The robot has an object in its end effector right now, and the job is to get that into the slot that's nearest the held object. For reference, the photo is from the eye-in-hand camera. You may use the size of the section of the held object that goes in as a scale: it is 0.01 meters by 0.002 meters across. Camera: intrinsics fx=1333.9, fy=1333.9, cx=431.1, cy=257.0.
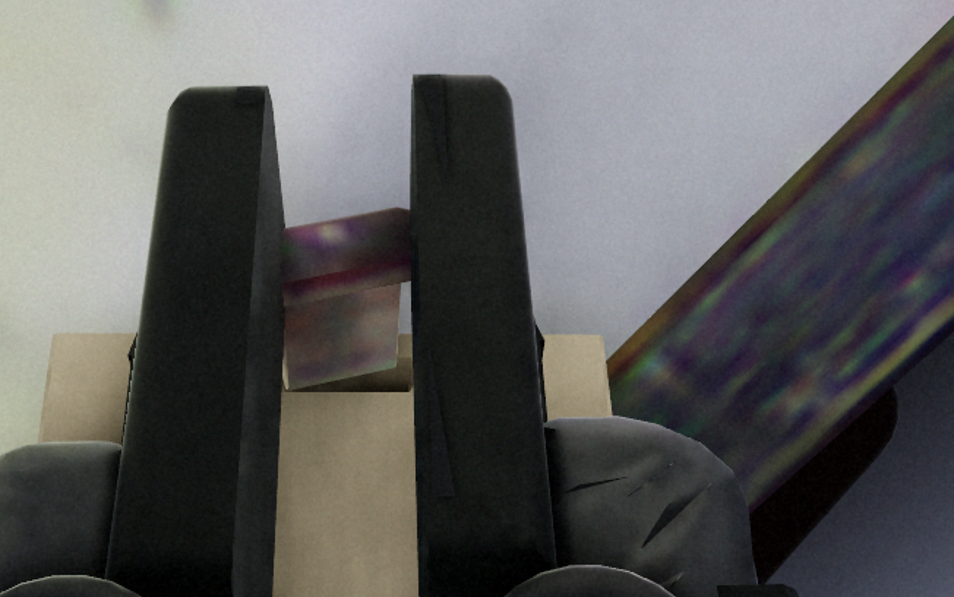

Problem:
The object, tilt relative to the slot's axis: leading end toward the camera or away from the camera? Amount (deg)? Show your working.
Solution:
If it were straight, the object would be seen about 28° from end-on
It's seen about 31° from end-on
Its rear end leans 31 - 28 = 3° away from the camera, so its leading end points toward the camera
Final answer: toward, 3°
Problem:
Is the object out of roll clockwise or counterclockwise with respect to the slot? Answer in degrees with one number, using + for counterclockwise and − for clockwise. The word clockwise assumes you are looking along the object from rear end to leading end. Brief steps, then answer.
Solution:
Across its leading end, its midline runs from (284, 383) to (394, 359)
Matched to the slot, that would run from (283, 371) to (396, 371)
So it's rolled about 14° counterclockwise
Final answer: 14
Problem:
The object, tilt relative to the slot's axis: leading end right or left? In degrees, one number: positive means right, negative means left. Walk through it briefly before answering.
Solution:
Leading end at (340, 371)
20 mm back along its center line: (338, 236)
If it were straight, that would be at (341, 245)
The difference has a component of 3.6 px left
At about 13.21 px/mm, that's 3.6 / 13.21 = 0.3 mm
Its rear end leans asin(0.3 / 20) = 1° that way, so its leading end points right
Final answer: 1
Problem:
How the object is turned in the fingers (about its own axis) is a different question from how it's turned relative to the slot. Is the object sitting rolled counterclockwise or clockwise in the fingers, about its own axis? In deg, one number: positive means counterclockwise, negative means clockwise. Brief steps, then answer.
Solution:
Across its leading end, its midline runs from (284, 383) to (394, 359)
Square in the fingers, that would run from (283, 371) to (396, 371)
So it's rolled about 14° counterclockwise
Final answer: 14
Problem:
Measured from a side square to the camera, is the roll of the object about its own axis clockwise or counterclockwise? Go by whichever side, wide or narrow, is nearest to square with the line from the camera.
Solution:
counterclockwise
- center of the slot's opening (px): (347, 374)
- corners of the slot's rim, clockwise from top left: (283, 357), (411, 357), (412, 392), (282, 392)
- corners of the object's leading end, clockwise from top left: (281, 373), (391, 350), (397, 368), (286, 392)
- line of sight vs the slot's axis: 28°
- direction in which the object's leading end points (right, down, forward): [-0.05, 0.58, 0.81]
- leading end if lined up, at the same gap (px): (347, 369)
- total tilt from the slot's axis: 2°
